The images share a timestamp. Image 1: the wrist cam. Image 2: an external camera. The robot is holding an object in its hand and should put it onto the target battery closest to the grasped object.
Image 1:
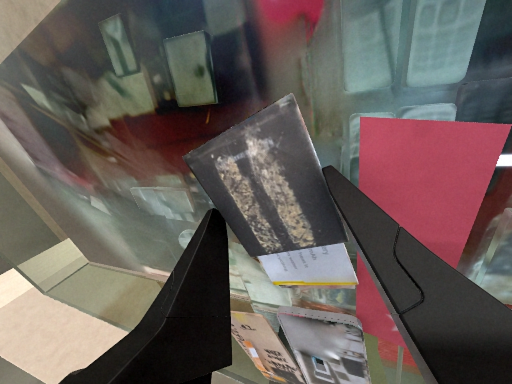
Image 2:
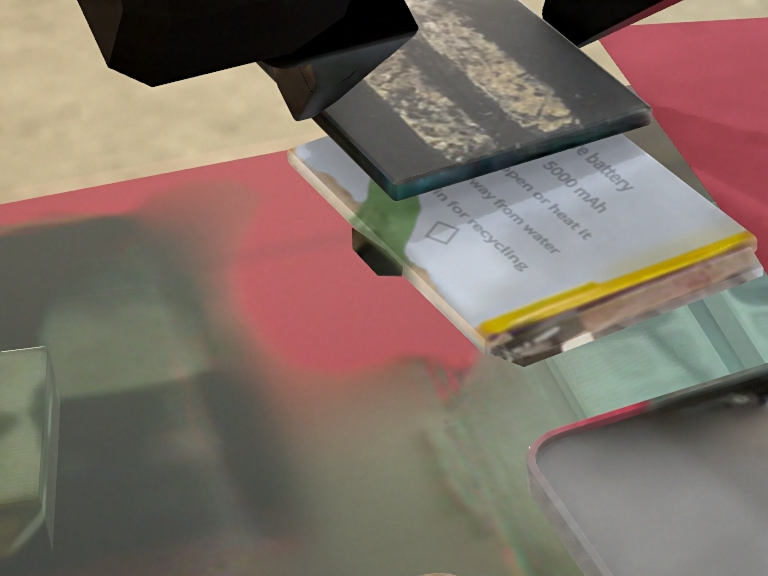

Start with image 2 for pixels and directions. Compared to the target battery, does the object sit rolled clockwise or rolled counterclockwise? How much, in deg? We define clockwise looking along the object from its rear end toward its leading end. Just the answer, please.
0°
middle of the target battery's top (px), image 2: (511, 188)

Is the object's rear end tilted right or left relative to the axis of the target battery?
right

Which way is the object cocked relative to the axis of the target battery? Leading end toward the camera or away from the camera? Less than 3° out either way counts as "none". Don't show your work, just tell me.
none
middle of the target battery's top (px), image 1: (289, 241)
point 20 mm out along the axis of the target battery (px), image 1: (283, 267)
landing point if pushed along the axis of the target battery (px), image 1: (269, 190)
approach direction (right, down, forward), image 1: [0.33, -0.45, 0.83]
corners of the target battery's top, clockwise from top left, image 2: (281, 146), (533, 61), (761, 234), (484, 341)

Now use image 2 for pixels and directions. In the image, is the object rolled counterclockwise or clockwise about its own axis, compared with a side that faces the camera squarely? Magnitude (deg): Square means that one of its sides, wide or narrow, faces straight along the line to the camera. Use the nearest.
30° counterclockwise
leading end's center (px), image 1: (266, 195)
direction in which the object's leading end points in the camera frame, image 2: [0.00, 0.81, 0.59]

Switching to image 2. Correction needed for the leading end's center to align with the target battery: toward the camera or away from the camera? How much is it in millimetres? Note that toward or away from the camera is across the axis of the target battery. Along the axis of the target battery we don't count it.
35 mm toward

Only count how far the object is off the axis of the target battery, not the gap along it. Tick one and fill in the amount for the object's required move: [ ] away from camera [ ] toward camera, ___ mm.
Toward camera, 35 mm
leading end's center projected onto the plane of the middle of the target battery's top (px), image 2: (435, 105)

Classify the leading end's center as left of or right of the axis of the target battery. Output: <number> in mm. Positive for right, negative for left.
-15

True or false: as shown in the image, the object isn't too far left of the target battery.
False
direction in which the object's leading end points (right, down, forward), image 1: [0.25, -0.48, 0.84]
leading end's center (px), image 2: (433, 79)
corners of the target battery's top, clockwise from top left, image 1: (221, 199), (315, 166), (360, 285), (273, 286)
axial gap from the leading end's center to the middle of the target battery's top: 7 mm
